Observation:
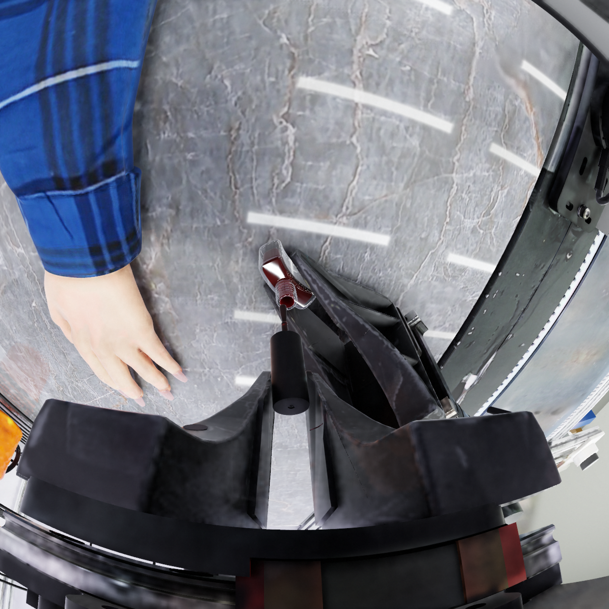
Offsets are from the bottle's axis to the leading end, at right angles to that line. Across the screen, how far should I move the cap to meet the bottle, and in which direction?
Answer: 2.5 mm to the right
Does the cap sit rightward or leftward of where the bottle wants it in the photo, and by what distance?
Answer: Leftward, 2.5 mm
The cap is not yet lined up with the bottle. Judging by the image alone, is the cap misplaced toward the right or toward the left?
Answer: Toward the left
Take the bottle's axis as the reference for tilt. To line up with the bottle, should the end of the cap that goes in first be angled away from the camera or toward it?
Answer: away
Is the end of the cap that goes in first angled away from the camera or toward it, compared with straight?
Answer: toward
